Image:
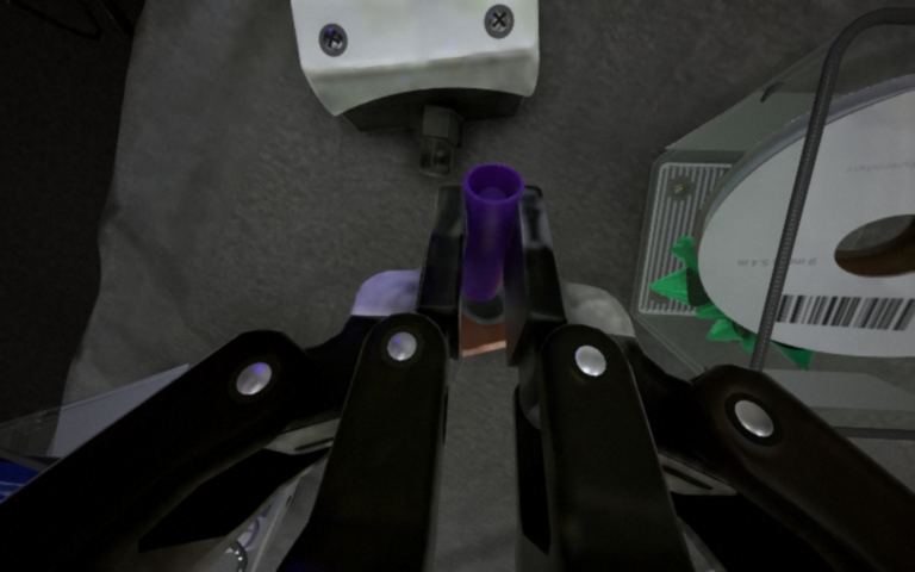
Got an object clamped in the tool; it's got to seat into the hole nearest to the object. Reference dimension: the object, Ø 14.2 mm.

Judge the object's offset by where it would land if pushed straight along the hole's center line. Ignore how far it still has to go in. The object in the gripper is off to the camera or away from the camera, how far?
Away from the camera, 2 mm.
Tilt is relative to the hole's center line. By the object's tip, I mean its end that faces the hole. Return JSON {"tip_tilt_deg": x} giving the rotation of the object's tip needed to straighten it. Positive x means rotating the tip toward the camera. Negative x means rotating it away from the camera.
{"tip_tilt_deg": -11}
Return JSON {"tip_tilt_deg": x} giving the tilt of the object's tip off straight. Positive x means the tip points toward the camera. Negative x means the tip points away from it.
{"tip_tilt_deg": 11}
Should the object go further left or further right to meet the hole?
right
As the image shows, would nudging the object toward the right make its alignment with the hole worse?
No
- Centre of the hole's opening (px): (486,295)
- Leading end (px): (480,284)
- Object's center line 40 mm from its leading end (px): (491,198)
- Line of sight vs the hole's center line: 18°
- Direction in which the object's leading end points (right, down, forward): [0.00, 0.51, 0.86]
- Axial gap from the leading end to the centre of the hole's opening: 4 mm
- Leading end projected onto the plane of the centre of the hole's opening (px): (479,288)
